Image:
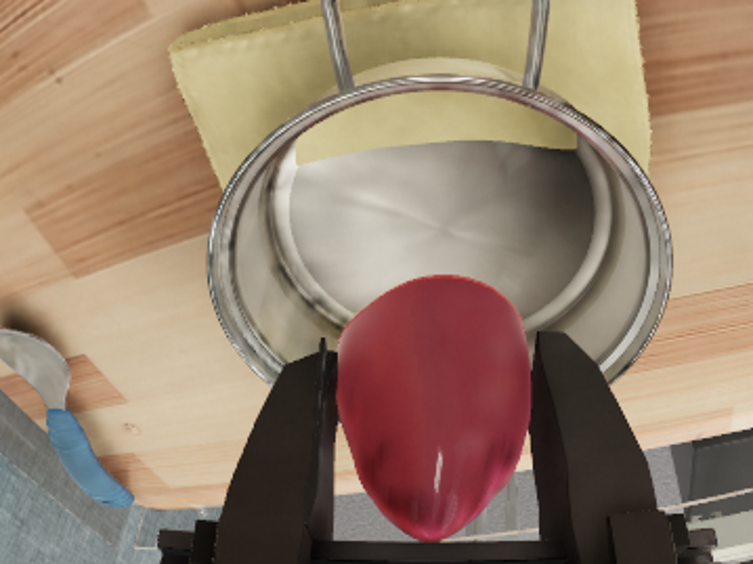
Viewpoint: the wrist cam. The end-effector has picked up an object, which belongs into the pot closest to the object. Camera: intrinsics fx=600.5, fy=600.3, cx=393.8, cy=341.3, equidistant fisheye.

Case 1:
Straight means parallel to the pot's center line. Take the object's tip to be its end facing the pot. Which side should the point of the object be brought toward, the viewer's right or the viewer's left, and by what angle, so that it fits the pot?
The viewer's right, 3.4°
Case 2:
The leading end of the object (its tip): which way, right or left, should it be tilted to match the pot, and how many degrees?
Right, 3.4°
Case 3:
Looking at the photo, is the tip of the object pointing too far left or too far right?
It's pointing too far left.
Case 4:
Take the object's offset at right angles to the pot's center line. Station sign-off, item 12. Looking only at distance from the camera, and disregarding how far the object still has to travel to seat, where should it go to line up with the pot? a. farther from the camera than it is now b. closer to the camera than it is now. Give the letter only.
b
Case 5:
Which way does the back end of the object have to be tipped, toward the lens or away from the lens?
Toward the lens
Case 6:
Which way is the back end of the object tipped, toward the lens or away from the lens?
Away from the lens
